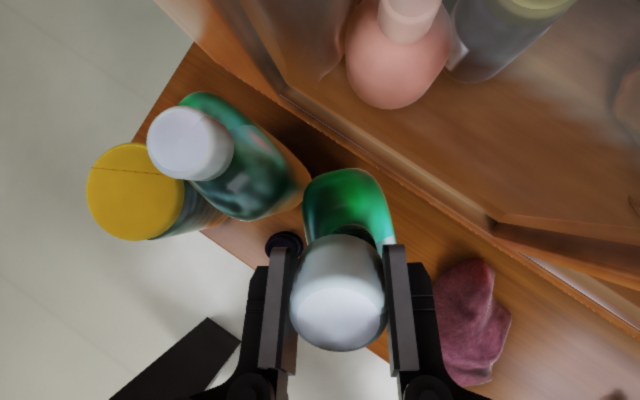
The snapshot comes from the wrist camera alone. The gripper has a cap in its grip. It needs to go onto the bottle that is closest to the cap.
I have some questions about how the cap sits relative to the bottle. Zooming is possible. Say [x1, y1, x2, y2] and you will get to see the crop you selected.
[260, 200, 420, 360]
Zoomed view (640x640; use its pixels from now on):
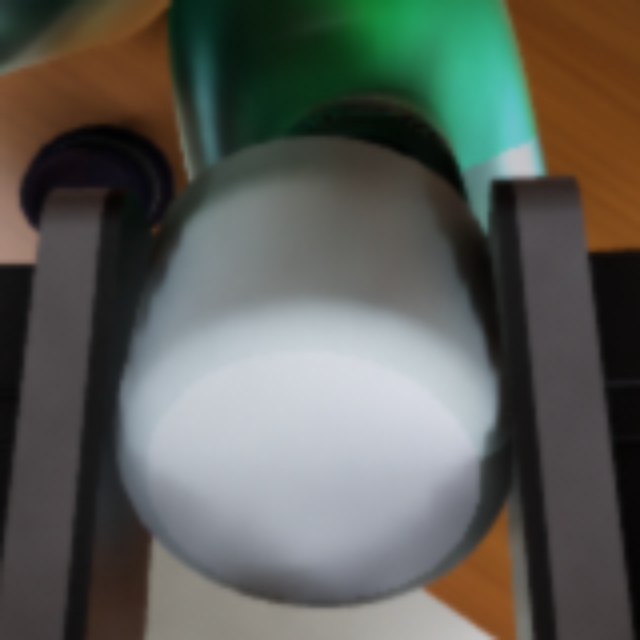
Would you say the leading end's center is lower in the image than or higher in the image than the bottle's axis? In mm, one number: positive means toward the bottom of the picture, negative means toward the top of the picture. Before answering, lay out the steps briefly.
Leading end at [320, 283], bottle at [362, 225]
Gap along the axis ≈ 17.4 mm
Pushed straight on, it lands at [325, 248]
Its miss has a component of 23.4 px toward the bottom of the picture
Scale that way ≈ 9.86 px/mm
Offset = 23.4 / 9.86 = 2.4 mm
=> 2.4
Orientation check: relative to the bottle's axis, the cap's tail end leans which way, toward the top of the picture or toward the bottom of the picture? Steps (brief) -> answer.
Leading end at [320, 283]
20 mm back along its center line: [313, 444]
If it were straight, that would be at [312, 336]
The difference has a component of 115.6 px toward the bottom of the picture
At about 13.05 px/mm, that's 115.6 / 13.05 = 8.9 mm
Its tail end leans asin(8.9 / 20) = 26° that way, so its leading end points toward the top of the picture
=> Down
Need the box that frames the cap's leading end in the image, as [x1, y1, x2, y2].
[149, 135, 496, 415]
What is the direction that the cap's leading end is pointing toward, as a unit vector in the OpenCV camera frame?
[0.08, -0.45, 0.89]
